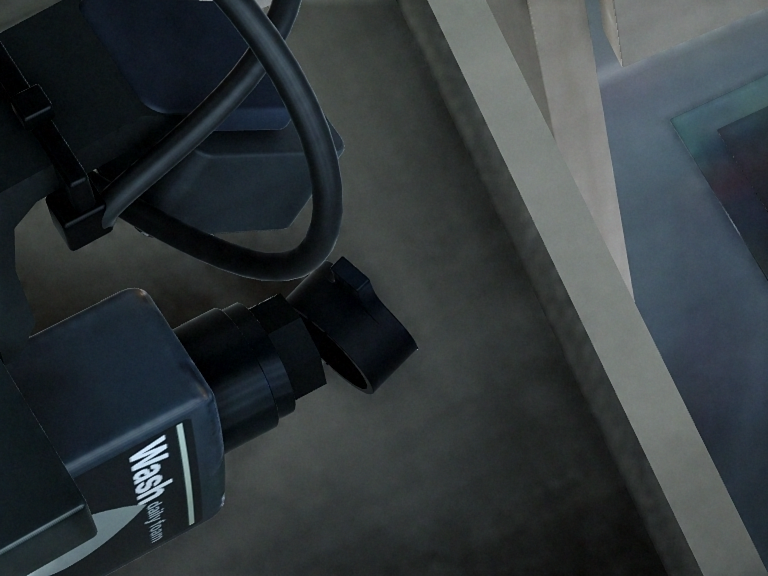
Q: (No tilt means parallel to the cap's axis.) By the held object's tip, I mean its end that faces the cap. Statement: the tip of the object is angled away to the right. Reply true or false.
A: true
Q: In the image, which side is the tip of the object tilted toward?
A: Right
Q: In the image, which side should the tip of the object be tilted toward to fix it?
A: Left
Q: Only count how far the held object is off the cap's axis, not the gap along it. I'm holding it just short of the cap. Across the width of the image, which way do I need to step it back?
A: To the right.
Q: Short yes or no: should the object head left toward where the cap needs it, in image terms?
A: No
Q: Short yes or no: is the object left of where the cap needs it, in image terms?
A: Yes
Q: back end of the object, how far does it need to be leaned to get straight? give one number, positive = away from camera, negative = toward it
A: +4°
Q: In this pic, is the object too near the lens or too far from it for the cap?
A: Too near
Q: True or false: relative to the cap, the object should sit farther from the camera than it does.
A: True
